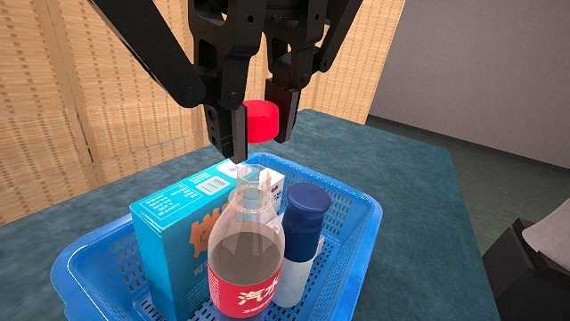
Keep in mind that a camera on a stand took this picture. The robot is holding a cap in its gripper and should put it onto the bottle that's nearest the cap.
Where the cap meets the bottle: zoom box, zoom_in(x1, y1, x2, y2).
zoom_in(200, 90, 310, 200)
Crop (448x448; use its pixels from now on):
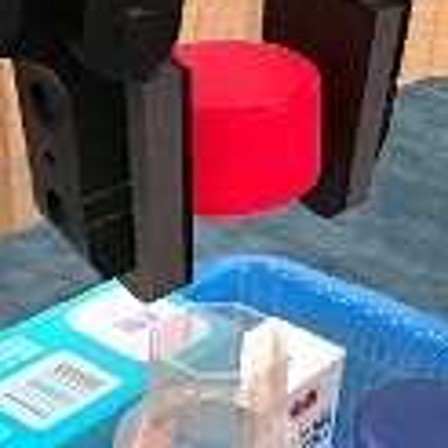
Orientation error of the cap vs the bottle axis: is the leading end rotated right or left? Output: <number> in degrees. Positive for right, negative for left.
8
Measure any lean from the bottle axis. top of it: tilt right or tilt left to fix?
right
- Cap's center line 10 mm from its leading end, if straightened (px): (230, 111)
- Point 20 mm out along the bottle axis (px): (230, 228)
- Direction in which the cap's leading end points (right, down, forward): [-0.02, 0.83, 0.56]
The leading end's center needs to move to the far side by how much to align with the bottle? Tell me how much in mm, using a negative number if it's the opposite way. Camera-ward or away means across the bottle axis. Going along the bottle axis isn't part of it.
-4
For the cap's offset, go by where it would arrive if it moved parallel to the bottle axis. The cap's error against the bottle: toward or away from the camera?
Away
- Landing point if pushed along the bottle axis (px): (211, 324)
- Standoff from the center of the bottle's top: 27 mm
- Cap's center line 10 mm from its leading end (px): (220, 113)
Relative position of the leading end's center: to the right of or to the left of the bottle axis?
Left
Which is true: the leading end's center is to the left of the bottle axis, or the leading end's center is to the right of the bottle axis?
Left
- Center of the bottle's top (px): (220, 337)
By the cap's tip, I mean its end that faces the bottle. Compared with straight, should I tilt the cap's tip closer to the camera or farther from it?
Closer to the camera.
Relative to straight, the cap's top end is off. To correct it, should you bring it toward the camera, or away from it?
away
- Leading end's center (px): (225, 174)
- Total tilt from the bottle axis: 9°
